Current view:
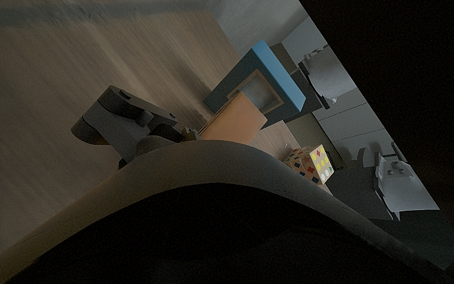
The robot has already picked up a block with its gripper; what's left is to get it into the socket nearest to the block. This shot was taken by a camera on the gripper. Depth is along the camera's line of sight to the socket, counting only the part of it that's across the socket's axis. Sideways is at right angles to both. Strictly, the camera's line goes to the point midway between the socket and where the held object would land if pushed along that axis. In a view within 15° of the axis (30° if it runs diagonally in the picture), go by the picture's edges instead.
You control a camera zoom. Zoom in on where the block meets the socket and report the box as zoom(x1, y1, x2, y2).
zoom(190, 70, 300, 180)
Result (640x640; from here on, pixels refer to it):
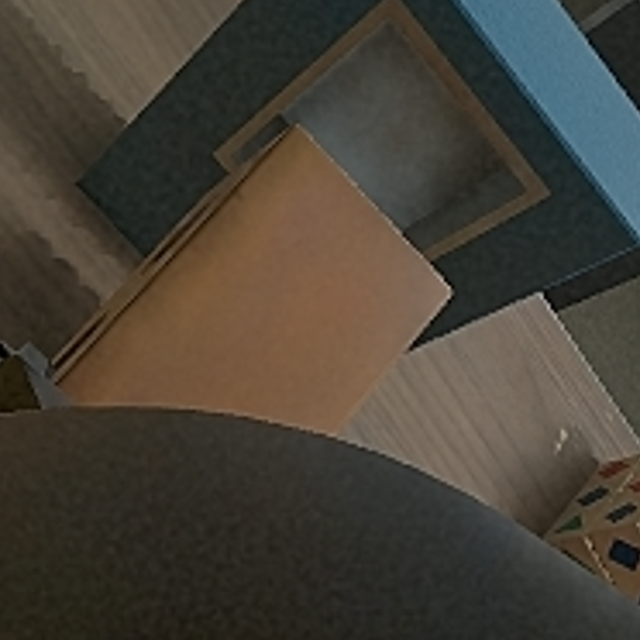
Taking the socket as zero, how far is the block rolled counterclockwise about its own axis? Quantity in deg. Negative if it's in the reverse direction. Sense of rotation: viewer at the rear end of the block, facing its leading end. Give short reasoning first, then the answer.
Across its leading end, its midline runs from (248, 158) to (389, 306)
Matched to the socket, that would run from (249, 158) to (388, 307)
So it's rolled about 2° counterclockwise
Final answer: 2
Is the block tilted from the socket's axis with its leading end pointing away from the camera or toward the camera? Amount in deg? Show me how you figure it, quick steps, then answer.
If it were straight, the block would be seen about 42° from end-on
It's seen about 66° from end-on
Its rear end leans 66 - 42 = 24° away from the camera, so its leading end points toward the camera
Final answer: 24 degrees toward
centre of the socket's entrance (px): (366, 172)
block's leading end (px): (320, 234)
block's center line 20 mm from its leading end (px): (255, 309)
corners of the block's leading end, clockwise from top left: (209, 189), (298, 118), (457, 290), (336, 319)
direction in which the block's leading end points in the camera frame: [0.64, -0.74, 0.20]
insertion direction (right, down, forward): [0.49, -0.66, 0.57]
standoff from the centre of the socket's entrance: 24.1 mm
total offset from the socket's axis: 0.7 mm
